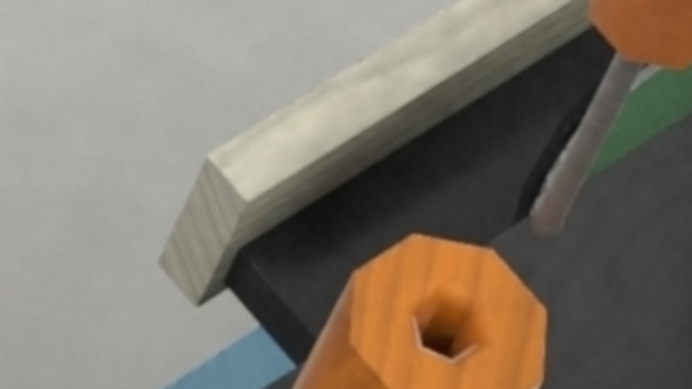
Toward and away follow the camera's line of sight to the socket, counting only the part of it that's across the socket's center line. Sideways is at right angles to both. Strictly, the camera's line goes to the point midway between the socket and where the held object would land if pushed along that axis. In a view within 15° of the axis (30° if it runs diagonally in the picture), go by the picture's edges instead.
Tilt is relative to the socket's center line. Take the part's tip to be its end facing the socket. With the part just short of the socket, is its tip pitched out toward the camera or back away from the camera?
Back away from the camera
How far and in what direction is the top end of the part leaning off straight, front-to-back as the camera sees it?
5° toward the camera
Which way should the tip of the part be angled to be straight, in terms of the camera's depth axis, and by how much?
Toward the camera, 5°
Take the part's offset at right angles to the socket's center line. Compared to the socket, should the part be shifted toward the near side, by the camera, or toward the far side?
Toward the near side, 7.2 mm.
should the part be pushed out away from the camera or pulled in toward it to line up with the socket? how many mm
pulled in toward the camera, 7.2 mm
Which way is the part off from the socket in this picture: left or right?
right
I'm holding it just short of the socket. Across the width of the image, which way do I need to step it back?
To the left.
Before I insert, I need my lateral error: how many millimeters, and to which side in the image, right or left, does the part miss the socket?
3.9 mm, right
